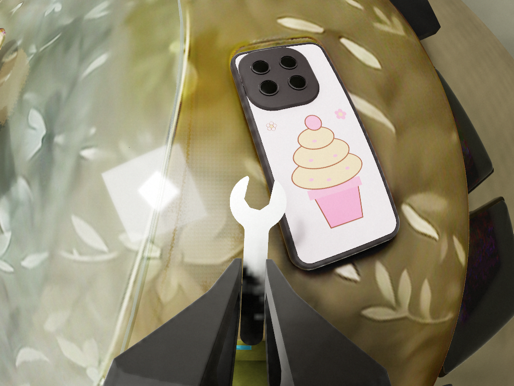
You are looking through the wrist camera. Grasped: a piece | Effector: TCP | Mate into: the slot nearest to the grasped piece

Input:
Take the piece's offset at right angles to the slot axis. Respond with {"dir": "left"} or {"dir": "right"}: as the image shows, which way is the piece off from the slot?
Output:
{"dir": "right"}
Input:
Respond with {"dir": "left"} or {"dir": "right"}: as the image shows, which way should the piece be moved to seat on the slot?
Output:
{"dir": "left"}
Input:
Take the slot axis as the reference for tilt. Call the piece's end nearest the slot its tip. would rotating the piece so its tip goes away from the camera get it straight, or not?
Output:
yes
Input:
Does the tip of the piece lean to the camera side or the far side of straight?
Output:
It leans to the camera side, by 22.8°.
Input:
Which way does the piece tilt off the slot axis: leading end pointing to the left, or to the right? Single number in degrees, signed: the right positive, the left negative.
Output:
-2.0
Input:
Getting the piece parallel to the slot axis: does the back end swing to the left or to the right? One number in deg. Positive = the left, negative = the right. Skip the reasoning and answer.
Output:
2.0
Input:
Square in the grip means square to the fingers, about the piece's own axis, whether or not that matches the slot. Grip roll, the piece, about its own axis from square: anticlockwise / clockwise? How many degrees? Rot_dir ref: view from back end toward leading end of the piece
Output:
clockwise, 2.6°
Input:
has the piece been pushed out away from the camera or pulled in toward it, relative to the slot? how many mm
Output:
pulled in toward the camera, 3.2 mm
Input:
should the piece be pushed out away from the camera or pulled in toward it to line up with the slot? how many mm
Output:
pushed out away from the camera, 3.2 mm
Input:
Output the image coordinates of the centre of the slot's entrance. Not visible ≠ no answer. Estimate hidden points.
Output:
[238, 347]
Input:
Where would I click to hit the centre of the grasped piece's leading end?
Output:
[251, 344]
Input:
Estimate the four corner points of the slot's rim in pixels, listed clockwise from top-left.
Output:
[226, 345], [250, 345], [250, 349], [226, 348]
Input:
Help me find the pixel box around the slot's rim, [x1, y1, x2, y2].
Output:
[226, 345, 250, 349]
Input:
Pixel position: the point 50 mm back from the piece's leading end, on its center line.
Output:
[255, 240]
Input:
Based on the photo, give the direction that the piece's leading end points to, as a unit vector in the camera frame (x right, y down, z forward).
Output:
[-0.04, 0.99, -0.16]
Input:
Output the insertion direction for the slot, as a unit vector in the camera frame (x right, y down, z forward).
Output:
[-0.03, 0.97, 0.23]
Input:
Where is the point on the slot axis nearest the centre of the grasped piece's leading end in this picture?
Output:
[237, 339]
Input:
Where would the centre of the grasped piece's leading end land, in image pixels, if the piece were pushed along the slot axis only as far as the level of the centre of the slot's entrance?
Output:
[251, 352]
